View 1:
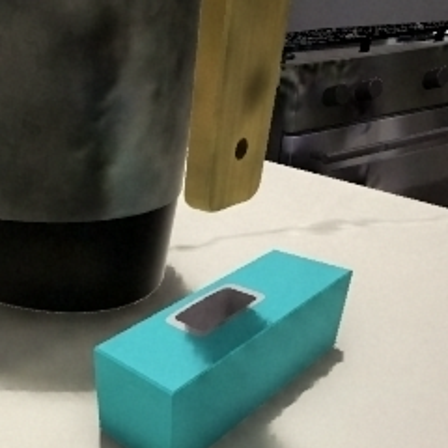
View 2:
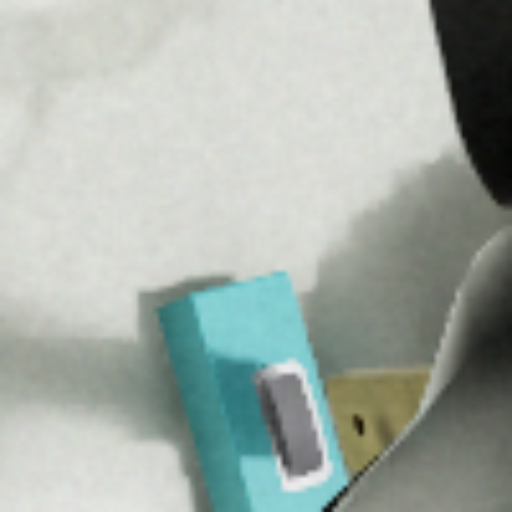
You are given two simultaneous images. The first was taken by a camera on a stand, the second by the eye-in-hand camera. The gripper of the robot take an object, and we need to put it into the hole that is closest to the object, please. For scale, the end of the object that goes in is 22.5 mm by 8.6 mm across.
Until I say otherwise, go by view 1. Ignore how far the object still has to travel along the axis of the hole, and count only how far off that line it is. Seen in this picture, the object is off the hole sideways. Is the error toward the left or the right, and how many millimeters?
Toward the left, 1.0 mm

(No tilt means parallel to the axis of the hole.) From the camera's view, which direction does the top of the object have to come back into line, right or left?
Left
